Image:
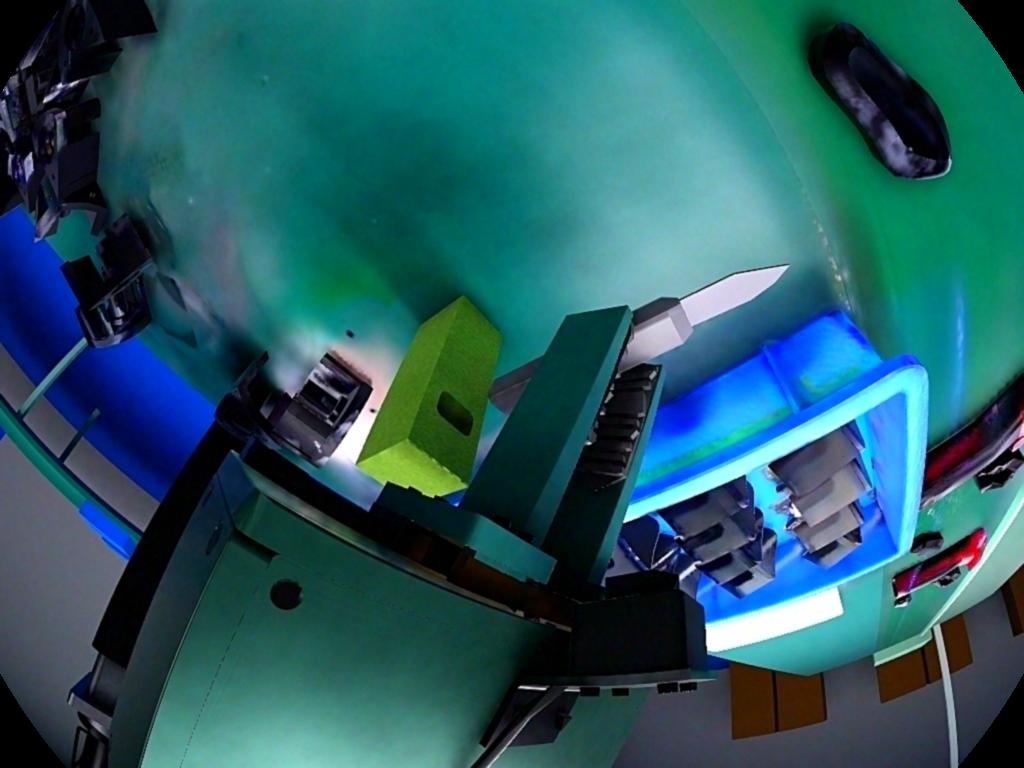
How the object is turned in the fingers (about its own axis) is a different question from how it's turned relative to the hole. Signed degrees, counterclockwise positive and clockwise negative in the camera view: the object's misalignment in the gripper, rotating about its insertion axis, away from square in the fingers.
7°
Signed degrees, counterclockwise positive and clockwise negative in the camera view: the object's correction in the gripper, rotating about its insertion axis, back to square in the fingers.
-7°
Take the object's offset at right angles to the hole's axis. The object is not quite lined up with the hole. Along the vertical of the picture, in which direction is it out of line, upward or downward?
Downward
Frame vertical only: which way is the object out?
Toward the bottom
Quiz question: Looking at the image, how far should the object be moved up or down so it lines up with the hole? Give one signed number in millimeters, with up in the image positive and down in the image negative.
+3.6 mm
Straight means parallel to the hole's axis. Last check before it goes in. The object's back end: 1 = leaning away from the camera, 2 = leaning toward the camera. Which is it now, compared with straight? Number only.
1
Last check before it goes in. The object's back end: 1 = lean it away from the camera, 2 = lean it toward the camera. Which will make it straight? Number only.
2
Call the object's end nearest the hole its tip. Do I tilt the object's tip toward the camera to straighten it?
No.
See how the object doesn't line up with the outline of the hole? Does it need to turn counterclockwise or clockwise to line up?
clockwise
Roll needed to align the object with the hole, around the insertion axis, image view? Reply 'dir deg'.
cw 10
